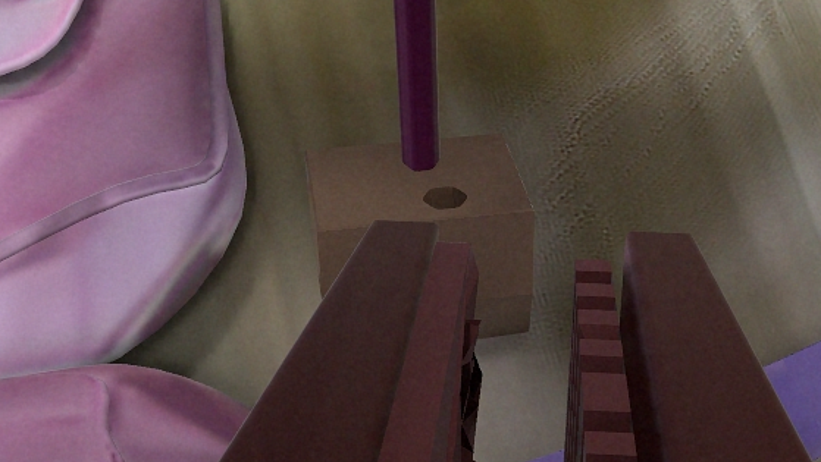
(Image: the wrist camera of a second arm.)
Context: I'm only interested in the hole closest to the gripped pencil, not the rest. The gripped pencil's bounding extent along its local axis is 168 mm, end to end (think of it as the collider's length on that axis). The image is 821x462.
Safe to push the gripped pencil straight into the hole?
Not yet. Swing the gripped pencil's tail end 9° away from the viewer, pivoting on its leading end. Move the gripped pencil 5.1 mm to the right and 7.1 mm away from the viewer. Then slide it straight in.
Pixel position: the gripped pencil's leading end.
(421, 161)
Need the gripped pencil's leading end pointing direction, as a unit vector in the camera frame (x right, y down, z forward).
[-0.02, 0.72, 0.69]
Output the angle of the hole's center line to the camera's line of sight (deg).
59°
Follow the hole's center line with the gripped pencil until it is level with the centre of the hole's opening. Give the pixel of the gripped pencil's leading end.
(422, 214)
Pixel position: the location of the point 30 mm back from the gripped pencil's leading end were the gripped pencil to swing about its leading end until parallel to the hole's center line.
(417, 32)
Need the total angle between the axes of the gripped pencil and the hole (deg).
9°
